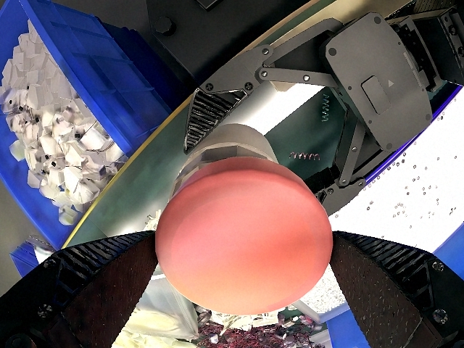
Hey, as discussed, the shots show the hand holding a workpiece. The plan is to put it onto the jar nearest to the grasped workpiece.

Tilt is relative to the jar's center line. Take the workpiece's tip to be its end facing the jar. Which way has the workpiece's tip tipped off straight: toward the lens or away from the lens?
Away from the lens, by 5.1°.

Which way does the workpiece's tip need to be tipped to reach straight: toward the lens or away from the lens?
Toward the lens, by 5.1°.

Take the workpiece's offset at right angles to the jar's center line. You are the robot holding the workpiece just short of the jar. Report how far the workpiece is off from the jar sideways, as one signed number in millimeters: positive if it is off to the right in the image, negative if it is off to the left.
+8.9 mm

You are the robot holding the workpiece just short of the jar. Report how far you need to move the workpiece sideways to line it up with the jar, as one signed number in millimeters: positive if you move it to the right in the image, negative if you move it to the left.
-8.9 mm

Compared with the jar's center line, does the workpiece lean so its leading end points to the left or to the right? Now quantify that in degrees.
Left, 0.1°

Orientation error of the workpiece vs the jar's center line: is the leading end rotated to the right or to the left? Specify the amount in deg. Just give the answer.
Left, 0.1°

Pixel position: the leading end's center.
(243, 230)

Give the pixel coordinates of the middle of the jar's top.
(228, 218)

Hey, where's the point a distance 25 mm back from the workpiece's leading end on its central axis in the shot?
(243, 260)

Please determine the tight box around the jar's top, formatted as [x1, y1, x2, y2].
[166, 158, 291, 263]

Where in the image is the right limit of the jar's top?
(291, 221)

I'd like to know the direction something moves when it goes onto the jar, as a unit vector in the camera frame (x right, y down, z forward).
[0.05, -0.37, 0.93]

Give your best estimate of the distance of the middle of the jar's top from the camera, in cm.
12.8 cm

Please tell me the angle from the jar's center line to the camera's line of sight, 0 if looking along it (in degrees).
33.1°

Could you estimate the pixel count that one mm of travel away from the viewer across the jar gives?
1.5

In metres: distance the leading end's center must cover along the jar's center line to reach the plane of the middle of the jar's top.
0.0108 m

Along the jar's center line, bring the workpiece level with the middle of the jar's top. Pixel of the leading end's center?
(244, 219)
